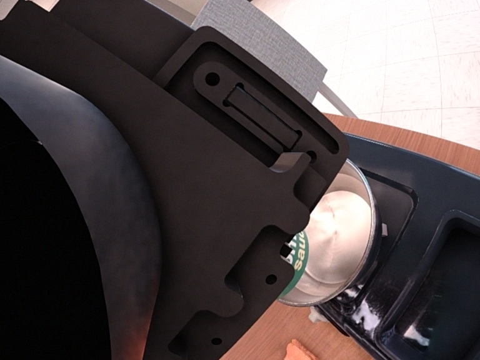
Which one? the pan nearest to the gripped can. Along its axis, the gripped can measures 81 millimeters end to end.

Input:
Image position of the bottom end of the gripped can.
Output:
[270, 258]
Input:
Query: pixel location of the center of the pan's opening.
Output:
[299, 225]
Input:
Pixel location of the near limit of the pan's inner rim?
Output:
[369, 235]
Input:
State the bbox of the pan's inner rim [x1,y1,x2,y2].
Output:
[250, 154, 370, 302]
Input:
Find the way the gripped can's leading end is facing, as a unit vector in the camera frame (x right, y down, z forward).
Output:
[0.70, 0.50, 0.50]
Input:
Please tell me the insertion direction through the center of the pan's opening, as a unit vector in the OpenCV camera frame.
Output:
[0.78, 0.33, 0.53]
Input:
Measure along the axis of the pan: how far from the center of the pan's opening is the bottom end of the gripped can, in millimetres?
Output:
14.3 mm
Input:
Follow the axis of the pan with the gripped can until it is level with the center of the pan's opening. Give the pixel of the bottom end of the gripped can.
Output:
[283, 260]
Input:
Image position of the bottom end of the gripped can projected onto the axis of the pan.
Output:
[287, 221]
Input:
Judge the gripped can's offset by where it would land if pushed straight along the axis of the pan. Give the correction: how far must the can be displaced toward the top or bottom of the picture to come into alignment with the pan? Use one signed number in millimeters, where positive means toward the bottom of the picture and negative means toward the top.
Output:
-28.6 mm
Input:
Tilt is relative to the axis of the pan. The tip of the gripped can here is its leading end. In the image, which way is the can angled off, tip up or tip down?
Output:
Tip down
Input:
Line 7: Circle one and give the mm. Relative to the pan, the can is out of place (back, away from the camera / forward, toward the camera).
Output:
Back, away from the camera, 7.0 mm
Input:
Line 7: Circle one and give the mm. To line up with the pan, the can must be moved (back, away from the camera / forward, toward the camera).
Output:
Forward, toward the camera, 7.0 mm
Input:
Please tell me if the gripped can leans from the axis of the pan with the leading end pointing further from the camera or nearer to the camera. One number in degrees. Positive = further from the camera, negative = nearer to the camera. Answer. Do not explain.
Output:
1
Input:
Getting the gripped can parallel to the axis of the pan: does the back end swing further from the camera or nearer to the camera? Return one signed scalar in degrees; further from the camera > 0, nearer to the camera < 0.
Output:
1
